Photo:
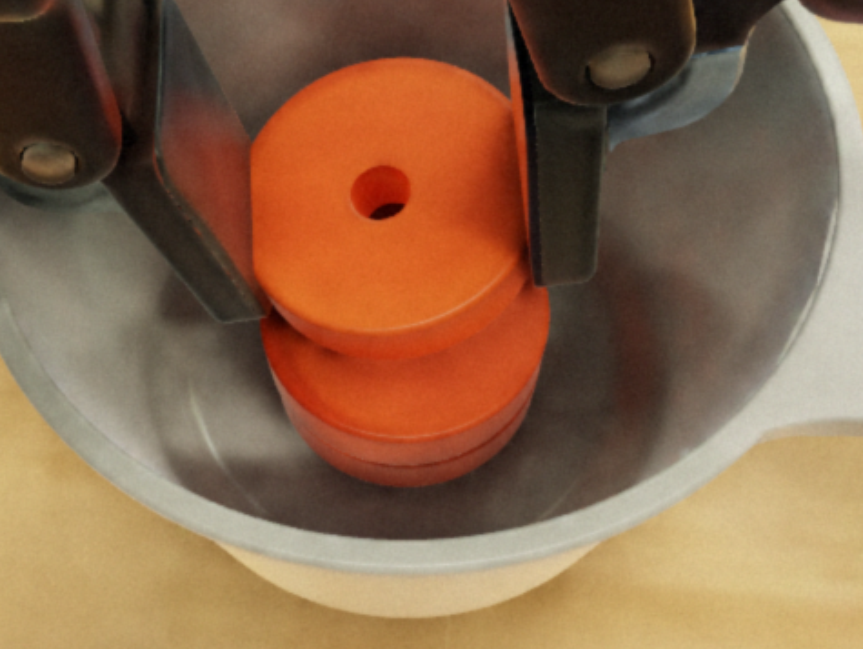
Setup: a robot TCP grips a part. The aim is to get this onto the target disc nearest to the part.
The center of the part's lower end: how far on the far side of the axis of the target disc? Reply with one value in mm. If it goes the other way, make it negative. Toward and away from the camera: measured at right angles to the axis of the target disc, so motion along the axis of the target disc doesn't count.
9.2
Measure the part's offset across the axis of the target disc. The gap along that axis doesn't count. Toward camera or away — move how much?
9.2 mm toward the camera.
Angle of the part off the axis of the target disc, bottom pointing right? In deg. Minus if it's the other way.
8
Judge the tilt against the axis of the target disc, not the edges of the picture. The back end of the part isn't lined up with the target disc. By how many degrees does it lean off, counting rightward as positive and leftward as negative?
-8°
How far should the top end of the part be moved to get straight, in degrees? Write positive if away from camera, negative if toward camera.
+5°
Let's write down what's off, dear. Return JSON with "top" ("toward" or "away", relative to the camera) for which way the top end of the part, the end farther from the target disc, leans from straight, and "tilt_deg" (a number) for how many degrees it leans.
{"top": "toward", "tilt_deg": 5}
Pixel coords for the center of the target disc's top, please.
[402, 304]
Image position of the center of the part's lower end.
[395, 224]
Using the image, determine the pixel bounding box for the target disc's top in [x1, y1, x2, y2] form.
[258, 181, 549, 441]
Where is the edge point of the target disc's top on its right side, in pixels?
[551, 300]
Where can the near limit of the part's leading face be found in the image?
[399, 362]
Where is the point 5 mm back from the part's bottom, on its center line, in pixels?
[389, 206]
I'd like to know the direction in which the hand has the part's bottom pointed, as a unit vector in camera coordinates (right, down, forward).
[0.22, 0.34, 0.92]
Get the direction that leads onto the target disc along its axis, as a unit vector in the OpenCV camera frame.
[0.08, 0.42, 0.90]
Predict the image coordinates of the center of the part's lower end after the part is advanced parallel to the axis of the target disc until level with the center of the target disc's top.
[395, 242]
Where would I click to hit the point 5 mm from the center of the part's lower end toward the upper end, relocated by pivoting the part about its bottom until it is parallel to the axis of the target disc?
[394, 203]
